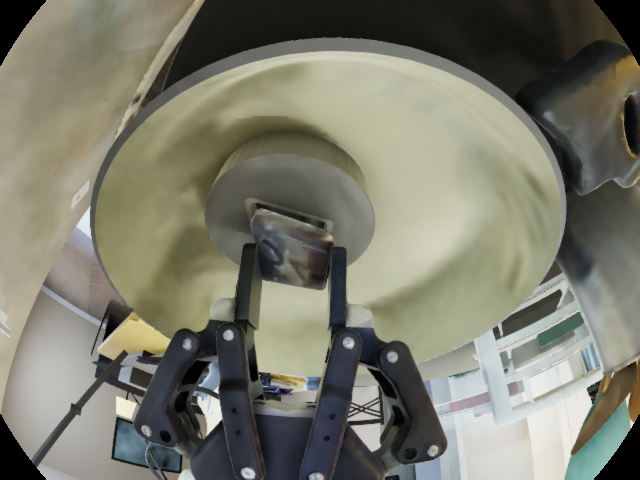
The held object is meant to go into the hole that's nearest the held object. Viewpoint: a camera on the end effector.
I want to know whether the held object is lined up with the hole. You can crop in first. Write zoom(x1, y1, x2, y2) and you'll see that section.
zoom(250, 180, 390, 320)
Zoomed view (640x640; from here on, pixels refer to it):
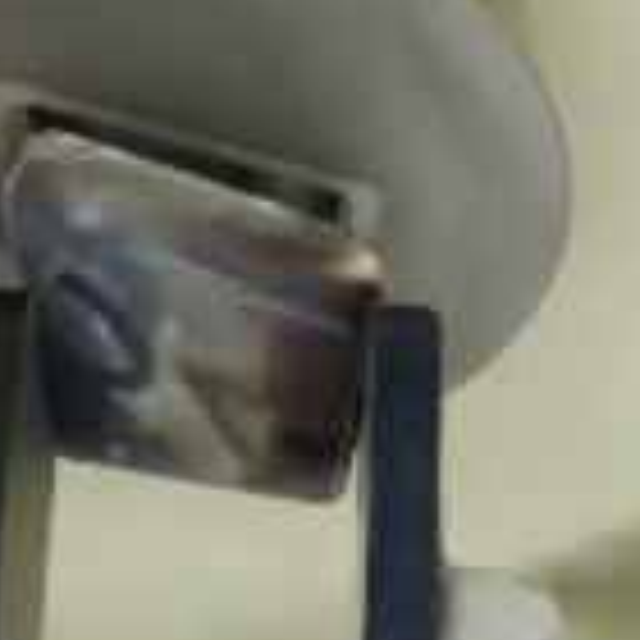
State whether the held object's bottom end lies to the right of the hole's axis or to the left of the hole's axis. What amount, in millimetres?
Right, 2.9 mm
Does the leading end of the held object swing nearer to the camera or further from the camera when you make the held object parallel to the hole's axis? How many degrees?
Nearer, 17.9 degrees
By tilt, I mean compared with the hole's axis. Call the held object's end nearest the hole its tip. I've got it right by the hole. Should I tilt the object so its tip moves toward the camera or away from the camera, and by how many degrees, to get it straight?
Tip toward the camera, 17.9°
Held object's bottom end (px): [192, 289]
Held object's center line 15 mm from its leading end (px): [185, 359]
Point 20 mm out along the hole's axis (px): [159, 369]
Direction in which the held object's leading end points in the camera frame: [-0.04, -0.49, 0.87]
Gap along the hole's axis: 8.0 mm
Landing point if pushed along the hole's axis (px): [196, 240]
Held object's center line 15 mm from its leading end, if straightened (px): [183, 391]
